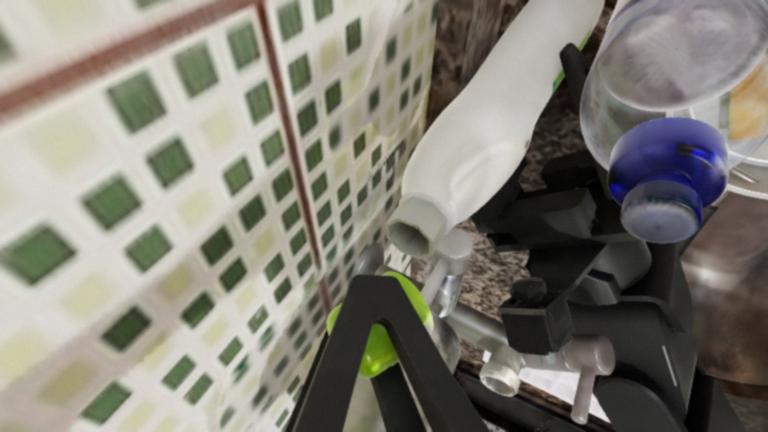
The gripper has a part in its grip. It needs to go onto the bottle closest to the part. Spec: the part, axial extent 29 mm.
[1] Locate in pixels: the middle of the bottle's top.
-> (408, 239)

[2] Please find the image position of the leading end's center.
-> (407, 303)

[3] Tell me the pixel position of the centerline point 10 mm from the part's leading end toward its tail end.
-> (385, 318)

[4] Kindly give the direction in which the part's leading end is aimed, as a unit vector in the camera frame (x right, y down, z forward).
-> [0.76, -0.40, 0.51]

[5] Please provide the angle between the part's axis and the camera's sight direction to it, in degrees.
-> 63

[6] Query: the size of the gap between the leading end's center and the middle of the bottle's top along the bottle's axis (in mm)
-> 19.8

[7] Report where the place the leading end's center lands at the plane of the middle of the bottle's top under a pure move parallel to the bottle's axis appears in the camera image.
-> (430, 262)

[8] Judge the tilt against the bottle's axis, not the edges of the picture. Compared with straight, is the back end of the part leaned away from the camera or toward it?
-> Toward the camera

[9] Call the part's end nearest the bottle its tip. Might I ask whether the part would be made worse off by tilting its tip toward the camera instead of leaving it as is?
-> No

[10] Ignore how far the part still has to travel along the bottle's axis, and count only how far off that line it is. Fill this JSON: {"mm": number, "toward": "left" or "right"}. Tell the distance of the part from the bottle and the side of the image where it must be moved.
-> {"mm": 11.8, "toward": "left"}

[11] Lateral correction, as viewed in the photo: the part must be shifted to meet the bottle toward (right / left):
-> Left

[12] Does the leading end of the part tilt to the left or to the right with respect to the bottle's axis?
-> right

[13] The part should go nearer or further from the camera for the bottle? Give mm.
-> Nearer, 5.3 mm.

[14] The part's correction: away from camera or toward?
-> Toward the camera.
